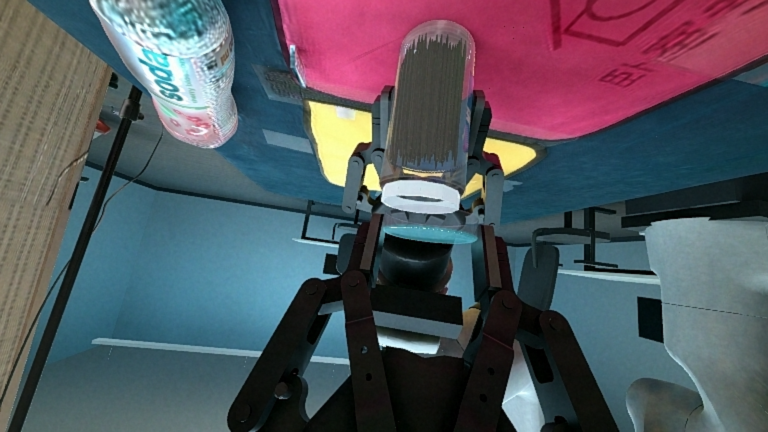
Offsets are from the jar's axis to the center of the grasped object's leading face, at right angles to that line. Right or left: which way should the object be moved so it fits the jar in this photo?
left
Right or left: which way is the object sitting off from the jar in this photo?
right
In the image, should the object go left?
Yes
